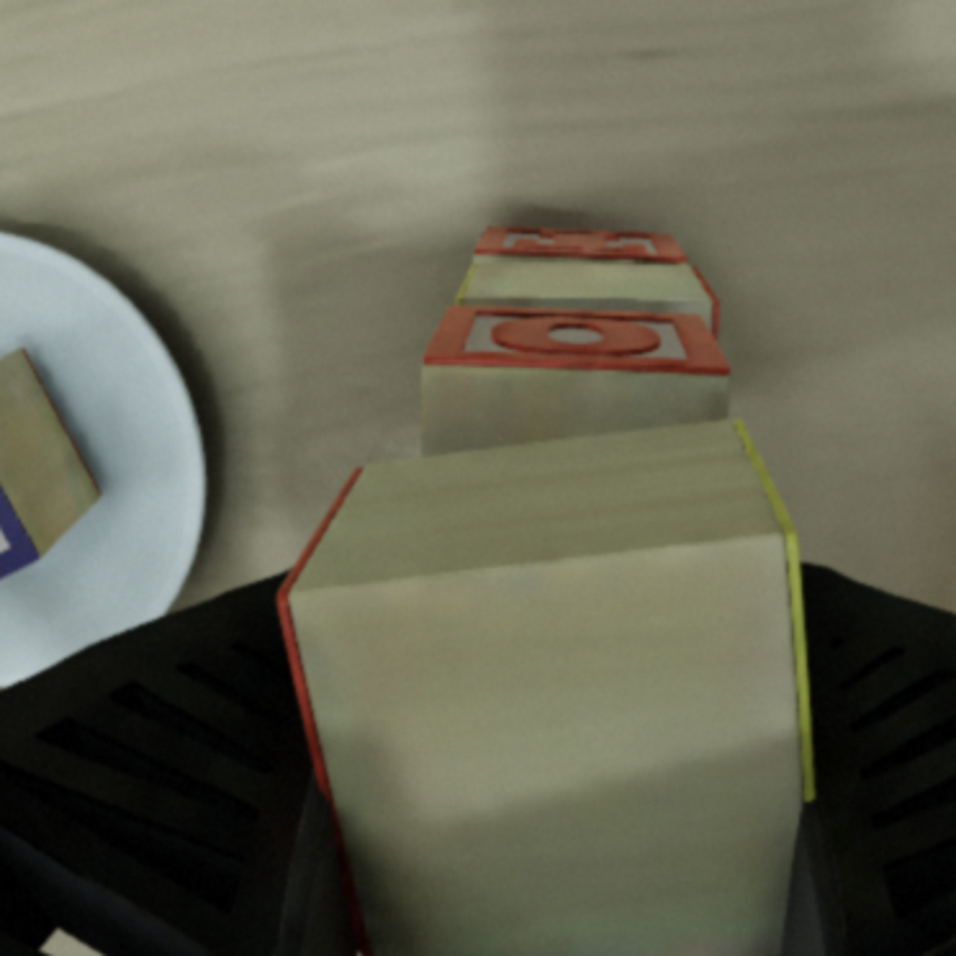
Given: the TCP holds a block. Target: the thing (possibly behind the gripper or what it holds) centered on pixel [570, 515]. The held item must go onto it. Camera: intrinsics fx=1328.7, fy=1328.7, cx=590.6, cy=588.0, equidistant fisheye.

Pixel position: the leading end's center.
[571, 614]

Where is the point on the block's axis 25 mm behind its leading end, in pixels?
[566, 759]

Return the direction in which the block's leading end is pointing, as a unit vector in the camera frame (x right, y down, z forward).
[0.00, -0.35, 0.94]

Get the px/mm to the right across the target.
10.4

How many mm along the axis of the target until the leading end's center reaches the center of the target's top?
22.9 mm

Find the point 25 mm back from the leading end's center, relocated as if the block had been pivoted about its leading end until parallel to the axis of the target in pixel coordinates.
[573, 769]

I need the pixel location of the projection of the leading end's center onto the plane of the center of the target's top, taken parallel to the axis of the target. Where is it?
[569, 521]

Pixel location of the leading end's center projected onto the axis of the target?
[572, 607]

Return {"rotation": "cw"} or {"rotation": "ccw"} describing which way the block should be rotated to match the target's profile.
{"rotation": "cw"}

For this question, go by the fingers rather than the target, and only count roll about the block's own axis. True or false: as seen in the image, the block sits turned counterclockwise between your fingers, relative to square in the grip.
True

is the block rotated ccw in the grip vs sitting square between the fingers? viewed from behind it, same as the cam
yes

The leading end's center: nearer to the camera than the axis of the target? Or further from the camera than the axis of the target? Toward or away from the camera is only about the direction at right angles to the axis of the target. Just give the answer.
further

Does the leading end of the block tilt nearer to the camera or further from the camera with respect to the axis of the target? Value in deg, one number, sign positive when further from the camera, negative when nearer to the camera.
2

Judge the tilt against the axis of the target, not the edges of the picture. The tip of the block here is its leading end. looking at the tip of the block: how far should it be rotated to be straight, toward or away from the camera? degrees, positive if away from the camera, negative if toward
-2°

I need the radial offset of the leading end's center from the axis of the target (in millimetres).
0.6 mm
